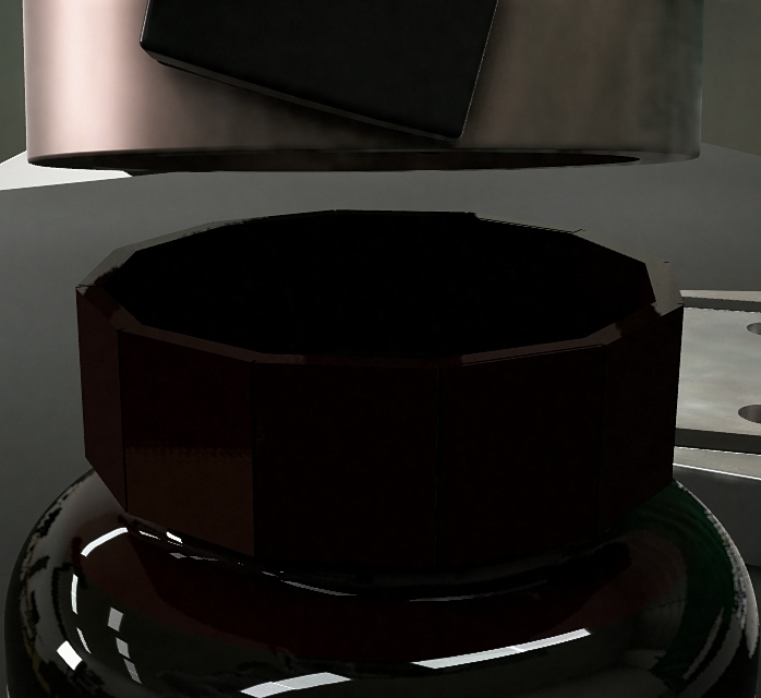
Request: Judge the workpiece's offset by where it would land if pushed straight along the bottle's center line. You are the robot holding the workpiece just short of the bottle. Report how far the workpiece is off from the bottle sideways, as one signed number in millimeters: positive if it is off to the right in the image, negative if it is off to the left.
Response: -1.5 mm
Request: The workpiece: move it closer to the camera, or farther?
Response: Closer
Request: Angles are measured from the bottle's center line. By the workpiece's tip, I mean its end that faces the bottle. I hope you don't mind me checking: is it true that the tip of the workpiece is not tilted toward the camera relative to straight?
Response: No
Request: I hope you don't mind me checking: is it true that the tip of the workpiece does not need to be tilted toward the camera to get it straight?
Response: Yes
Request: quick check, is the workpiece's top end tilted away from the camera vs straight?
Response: yes
